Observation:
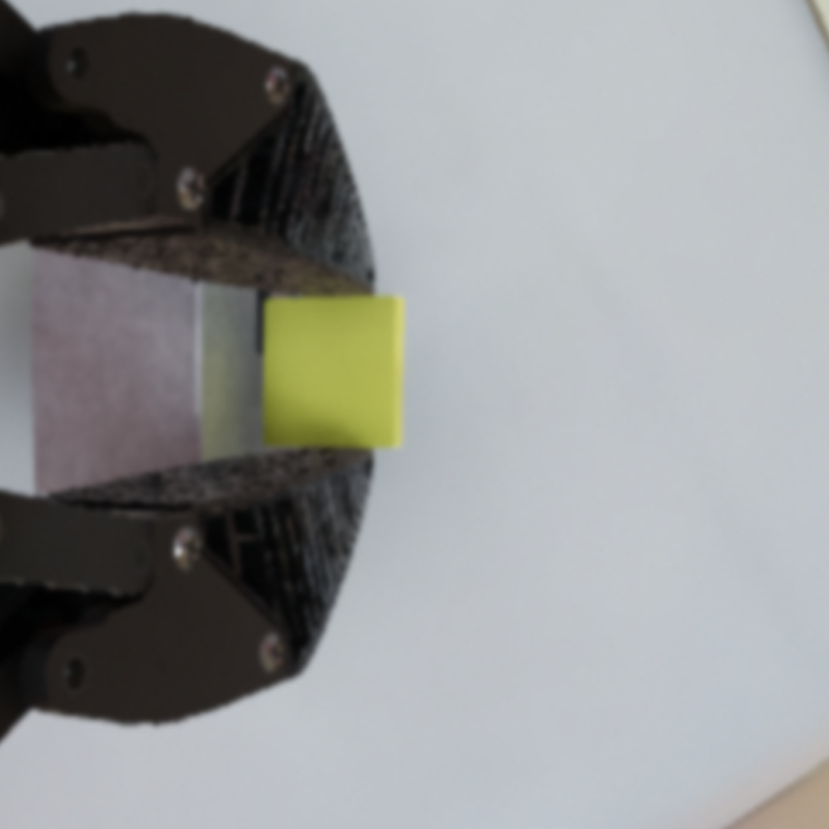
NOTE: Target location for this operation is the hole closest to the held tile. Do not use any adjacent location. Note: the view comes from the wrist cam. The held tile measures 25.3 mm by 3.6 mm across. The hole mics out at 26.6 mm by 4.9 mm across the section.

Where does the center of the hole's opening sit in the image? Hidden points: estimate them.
[263, 280]

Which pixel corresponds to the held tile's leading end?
[268, 372]

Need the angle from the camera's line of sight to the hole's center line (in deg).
61.1

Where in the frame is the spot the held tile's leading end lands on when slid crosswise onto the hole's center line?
[282, 278]

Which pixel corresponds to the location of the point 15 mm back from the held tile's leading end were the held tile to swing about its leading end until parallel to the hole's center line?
[344, 370]

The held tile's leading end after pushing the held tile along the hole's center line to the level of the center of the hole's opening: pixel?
[249, 373]

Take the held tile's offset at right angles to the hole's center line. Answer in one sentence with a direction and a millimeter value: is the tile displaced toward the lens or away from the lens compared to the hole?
It is displaced 6.1 mm toward the lens.

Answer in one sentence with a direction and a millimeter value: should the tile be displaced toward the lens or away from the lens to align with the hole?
It should be displaced 6.1 mm away from the lens.

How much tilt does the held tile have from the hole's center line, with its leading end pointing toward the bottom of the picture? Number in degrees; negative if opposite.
-1.0
